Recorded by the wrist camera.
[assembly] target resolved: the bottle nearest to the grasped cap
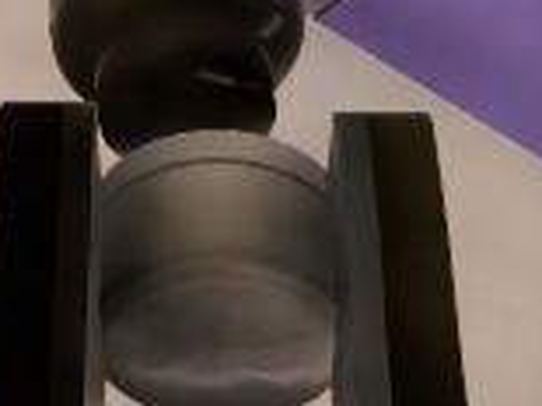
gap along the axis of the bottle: 9.8 mm
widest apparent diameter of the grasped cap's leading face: 252 px
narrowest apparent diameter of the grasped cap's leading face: 165 px
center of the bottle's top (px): (187, 117)

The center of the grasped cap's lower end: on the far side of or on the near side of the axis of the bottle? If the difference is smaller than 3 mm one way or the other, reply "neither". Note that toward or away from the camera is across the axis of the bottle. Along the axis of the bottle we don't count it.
neither

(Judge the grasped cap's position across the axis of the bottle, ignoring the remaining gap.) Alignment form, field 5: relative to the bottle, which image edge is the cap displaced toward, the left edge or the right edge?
Right edge

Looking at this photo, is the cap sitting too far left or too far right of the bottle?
It's sitting too far right.
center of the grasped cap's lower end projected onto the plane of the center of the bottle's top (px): (205, 120)

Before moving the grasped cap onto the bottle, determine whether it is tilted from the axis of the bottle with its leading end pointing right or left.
right

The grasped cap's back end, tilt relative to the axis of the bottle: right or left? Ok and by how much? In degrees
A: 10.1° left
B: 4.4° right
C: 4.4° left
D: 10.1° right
C
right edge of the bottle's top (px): (277, 107)

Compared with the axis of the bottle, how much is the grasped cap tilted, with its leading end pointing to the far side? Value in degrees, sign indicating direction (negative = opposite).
5.3

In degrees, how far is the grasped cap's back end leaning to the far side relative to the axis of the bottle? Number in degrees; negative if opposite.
-5.3
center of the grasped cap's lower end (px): (217, 213)
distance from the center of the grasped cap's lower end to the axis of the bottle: 1.7 mm
